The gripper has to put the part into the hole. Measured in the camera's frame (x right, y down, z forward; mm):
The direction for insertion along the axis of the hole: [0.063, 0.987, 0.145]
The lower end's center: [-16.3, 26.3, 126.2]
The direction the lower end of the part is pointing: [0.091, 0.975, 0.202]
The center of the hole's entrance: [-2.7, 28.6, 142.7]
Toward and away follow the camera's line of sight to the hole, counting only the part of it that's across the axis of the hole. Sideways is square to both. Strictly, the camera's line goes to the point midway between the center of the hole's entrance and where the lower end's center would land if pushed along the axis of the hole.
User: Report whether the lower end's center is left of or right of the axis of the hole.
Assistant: Left
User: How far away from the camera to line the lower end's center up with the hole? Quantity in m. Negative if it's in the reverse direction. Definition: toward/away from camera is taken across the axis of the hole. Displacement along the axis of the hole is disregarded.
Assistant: 0.0147
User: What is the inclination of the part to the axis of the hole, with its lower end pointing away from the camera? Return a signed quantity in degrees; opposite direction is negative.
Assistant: 3.2
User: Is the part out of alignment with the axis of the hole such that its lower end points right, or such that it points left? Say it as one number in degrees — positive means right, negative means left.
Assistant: 1.9
